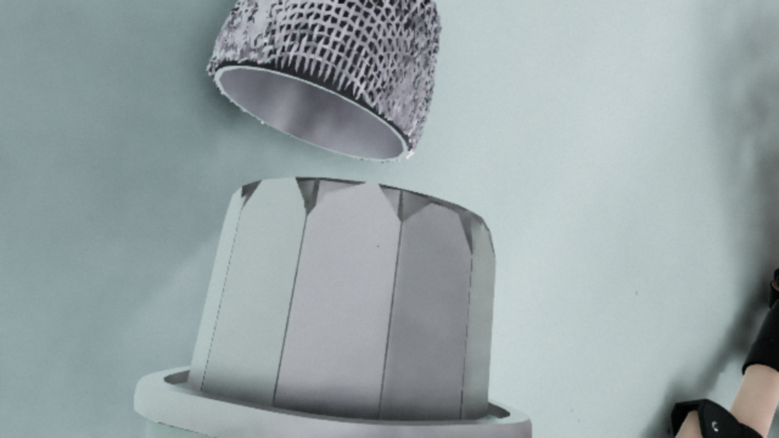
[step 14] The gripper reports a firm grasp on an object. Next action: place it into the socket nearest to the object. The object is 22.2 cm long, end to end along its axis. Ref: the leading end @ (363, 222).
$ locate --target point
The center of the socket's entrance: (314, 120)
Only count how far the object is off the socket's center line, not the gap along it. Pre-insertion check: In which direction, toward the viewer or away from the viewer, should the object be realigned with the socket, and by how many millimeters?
Away from the viewer, 26.3 mm

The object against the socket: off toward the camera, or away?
toward the camera
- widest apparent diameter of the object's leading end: 261 px
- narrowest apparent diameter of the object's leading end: 69 px

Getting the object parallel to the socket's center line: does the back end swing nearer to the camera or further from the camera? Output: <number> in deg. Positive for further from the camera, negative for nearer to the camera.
10

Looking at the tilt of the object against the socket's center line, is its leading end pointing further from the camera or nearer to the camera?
further
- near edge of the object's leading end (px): (391, 181)
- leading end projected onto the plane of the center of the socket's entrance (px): (402, 107)
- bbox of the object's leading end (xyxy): [233, 174, 491, 250]

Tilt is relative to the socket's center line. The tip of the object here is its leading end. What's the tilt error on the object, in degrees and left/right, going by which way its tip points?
10° left

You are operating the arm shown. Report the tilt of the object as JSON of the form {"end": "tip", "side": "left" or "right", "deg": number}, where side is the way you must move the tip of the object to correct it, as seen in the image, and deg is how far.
{"end": "tip", "side": "right", "deg": 10}
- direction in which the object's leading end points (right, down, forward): [0.11, -0.96, 0.27]
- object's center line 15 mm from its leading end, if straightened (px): (333, 311)
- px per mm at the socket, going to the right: 4.6
